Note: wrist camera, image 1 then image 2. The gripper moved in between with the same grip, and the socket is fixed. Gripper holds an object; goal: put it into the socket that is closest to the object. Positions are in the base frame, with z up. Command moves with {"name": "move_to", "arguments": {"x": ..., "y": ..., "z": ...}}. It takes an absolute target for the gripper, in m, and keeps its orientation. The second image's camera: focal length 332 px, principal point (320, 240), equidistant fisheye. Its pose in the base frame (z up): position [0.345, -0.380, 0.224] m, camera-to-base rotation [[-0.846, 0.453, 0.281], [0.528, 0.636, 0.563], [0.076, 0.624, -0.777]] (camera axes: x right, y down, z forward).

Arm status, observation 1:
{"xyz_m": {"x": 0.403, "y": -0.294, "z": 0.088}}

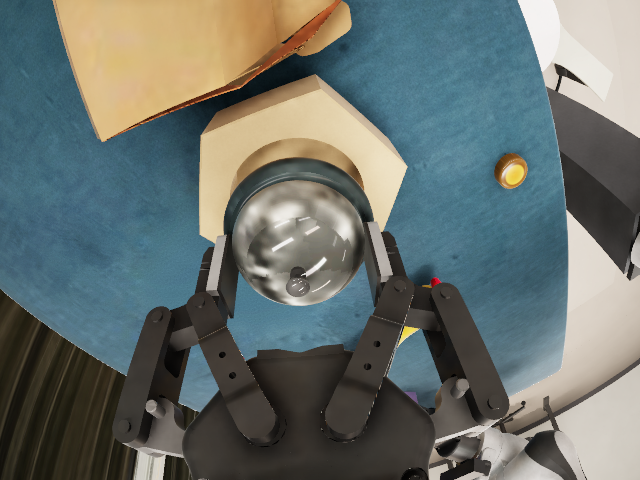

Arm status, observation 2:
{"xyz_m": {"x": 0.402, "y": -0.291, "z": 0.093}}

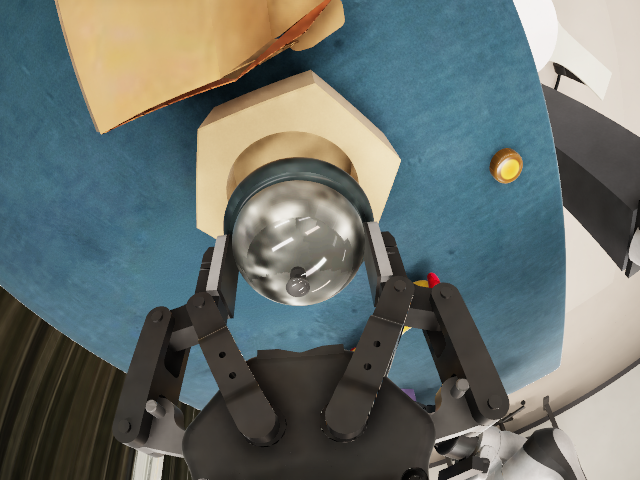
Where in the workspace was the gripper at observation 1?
{"x": 0.403, "y": -0.294, "z": 0.088}

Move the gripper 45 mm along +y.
{"name": "move_to", "arguments": {"x": 0.402, "y": -0.246, "z": 0.093}}
